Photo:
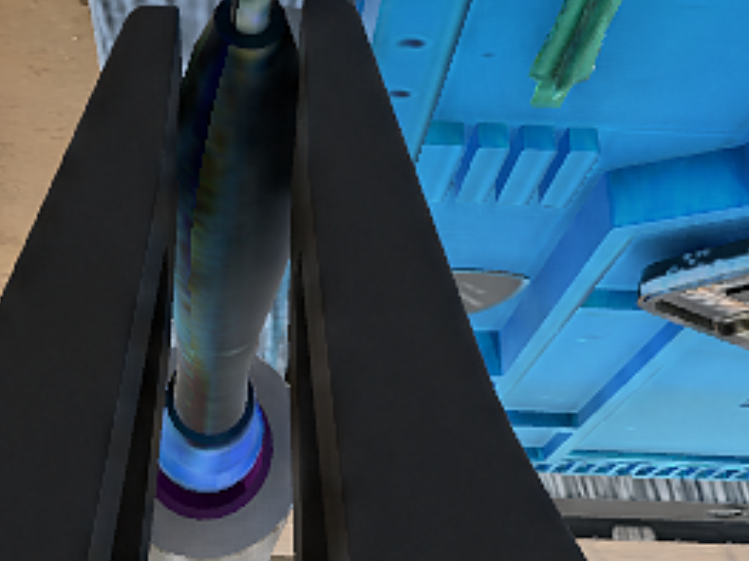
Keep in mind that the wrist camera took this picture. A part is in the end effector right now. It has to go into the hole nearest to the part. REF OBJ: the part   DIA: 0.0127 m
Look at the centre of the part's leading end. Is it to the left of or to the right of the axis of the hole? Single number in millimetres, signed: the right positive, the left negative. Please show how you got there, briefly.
Leading end at (206, 434), hole at (205, 445)
Gap along the axis ≈ 7.6 mm
Pushed straight in, it lands at (204, 448)
Its miss has a component of 0.5 px to the left
Scale that way ≈ 8.41 px/mm
Offset = 0.5 / 8.41 = 0.1 mm
Answer: -0.1
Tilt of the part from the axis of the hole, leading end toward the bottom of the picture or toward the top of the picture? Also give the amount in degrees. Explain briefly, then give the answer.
Leading end at (206, 434)
50 mm back along its center line: (226, 247)
If it were straight, that would be at (220, 306)
The difference has a component of 60.2 px toward the top of the picture
At about 11.82 px/mm, that's 60.2 / 11.82 = 5.1 mm
Its back end leans asin(5.1 / 50) = 6° that way, so its leading end points toward the bottom of the picture
Answer: Down, 6 deg
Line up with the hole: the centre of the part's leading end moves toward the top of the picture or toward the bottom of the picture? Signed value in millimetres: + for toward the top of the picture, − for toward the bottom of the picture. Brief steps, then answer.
Leading end at (206, 434), hole at (205, 445)
Gap along the axis ≈ 7.6 mm
Pushed straight in, it lands at (204, 448)
Its miss has a component of 2.7 px toward the bottom of the picture
Scale that way ≈ 8.97 px/mm
Offset = 2.7 / 8.97 = 0.3 mm
Answer: 0.3
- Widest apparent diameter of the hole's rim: 125 px
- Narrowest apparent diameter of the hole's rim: 116 px
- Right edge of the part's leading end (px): (262, 435)
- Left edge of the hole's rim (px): (146, 444)
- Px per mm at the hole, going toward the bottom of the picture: 9.0
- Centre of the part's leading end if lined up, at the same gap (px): (206, 432)
